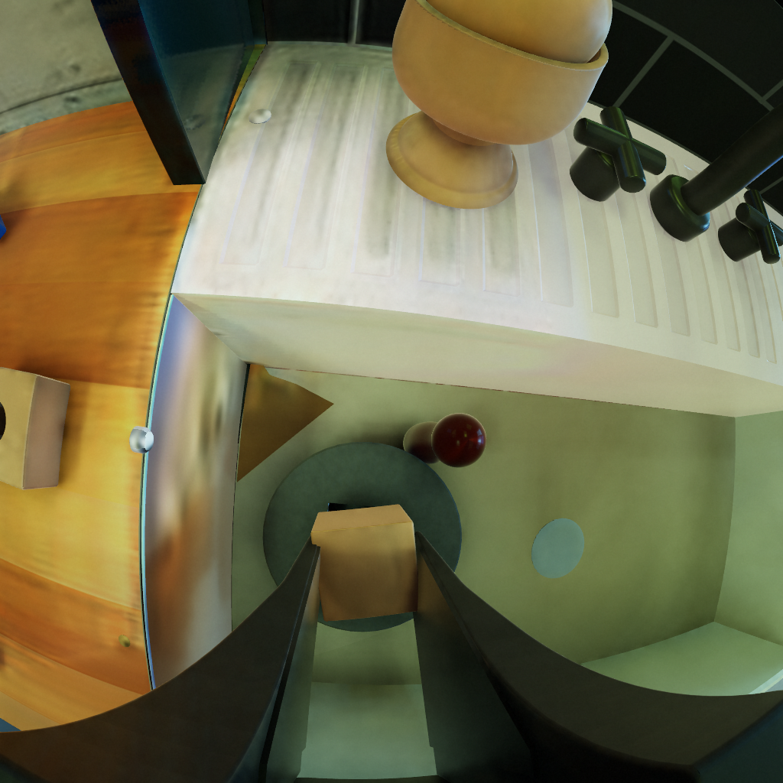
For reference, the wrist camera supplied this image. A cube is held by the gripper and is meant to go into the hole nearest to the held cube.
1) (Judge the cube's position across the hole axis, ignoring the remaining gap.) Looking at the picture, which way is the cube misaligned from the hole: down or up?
Up
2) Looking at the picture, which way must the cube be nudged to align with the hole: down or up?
Down
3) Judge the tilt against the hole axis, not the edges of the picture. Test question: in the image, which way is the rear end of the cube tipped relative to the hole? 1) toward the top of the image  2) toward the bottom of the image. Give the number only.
2
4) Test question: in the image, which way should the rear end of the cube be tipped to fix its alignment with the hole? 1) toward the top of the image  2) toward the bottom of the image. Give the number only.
1
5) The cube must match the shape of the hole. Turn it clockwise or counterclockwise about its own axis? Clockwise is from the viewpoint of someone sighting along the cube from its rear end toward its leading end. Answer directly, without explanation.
Clockwise
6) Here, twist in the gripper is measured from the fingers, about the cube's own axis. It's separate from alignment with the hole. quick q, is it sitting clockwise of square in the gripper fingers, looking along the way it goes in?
no
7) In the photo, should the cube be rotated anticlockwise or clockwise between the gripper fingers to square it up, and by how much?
It should be rotated 9° clockwise between the fingers.
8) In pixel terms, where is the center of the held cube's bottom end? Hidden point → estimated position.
[363, 546]
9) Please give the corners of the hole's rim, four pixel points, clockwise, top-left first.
[328, 502], [404, 508], [398, 579], [322, 574]
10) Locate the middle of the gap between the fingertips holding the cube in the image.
[363, 536]
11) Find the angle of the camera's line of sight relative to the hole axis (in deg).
14°
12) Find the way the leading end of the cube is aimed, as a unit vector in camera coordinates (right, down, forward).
[-0.11, 0.11, 0.99]
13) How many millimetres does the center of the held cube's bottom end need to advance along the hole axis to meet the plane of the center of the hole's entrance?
Hard to tell when looking along the axis: about 9 to 26 mm. A side view would help.
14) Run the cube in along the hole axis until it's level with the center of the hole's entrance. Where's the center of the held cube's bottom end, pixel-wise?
[361, 538]
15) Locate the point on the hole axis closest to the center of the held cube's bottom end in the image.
[365, 551]
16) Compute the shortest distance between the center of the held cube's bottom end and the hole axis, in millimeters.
1.8 mm
